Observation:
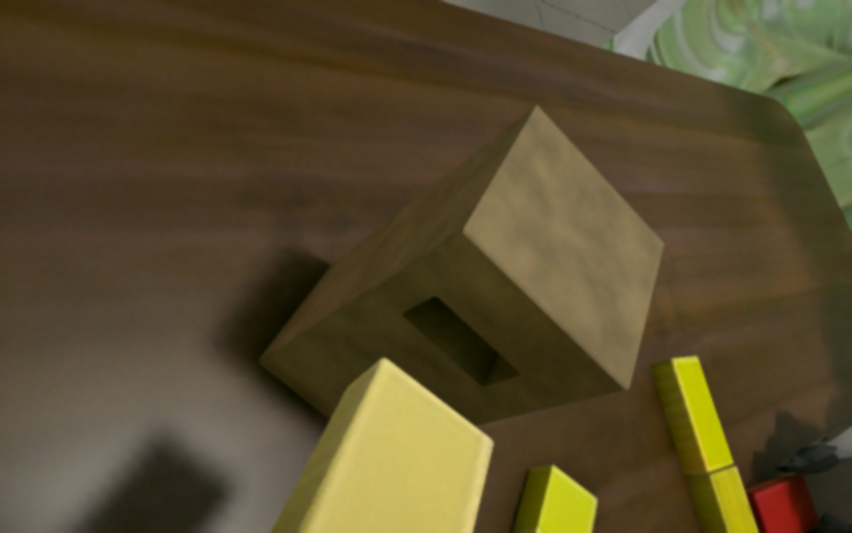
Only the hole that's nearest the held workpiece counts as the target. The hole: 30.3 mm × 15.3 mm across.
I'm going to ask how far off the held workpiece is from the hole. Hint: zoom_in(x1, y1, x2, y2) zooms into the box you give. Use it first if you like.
zoom_in(160, 3, 690, 533)
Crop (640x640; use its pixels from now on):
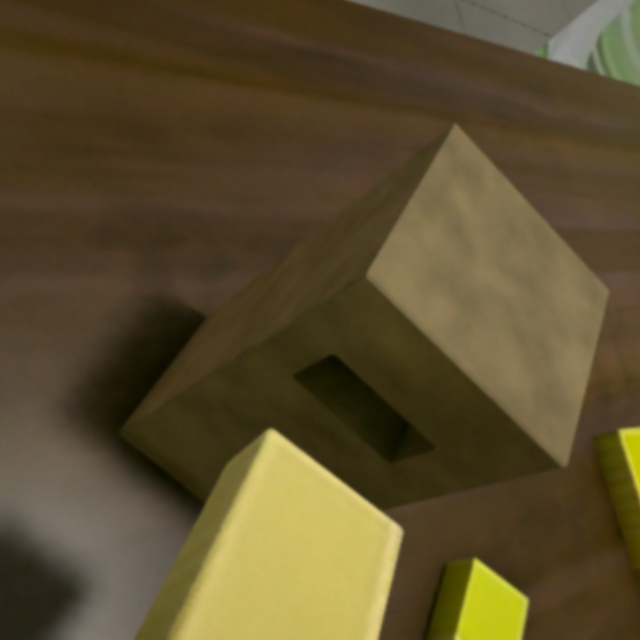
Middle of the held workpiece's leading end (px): [315, 494]
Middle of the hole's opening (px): [363, 411]
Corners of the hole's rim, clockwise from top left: [291, 375], [333, 353], [437, 448], [389, 463]
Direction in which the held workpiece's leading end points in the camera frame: [0.28, -0.56, 0.78]
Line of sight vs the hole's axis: 55.9 degrees

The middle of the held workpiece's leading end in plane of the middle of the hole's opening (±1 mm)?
No
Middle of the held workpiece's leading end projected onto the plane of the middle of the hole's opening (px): [374, 378]
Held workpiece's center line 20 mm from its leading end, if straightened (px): [261, 600]

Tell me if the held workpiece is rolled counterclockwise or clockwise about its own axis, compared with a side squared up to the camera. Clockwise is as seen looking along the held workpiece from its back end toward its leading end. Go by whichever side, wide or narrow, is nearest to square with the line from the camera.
Clockwise

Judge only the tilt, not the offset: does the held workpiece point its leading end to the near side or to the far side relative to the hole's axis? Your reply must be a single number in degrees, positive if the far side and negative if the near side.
11.9

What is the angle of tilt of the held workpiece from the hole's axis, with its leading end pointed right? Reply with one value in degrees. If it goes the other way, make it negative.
-5.0

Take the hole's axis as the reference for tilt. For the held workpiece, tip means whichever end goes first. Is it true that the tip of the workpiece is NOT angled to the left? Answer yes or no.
no

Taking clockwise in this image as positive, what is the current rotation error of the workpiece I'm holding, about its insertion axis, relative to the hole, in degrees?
-5.1°

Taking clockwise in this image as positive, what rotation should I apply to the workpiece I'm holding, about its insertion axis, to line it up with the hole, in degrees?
+5.1°

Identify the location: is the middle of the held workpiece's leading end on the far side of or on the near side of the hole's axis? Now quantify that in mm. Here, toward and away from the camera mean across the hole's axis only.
Near side, 12.0 mm
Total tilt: 12.9 degrees
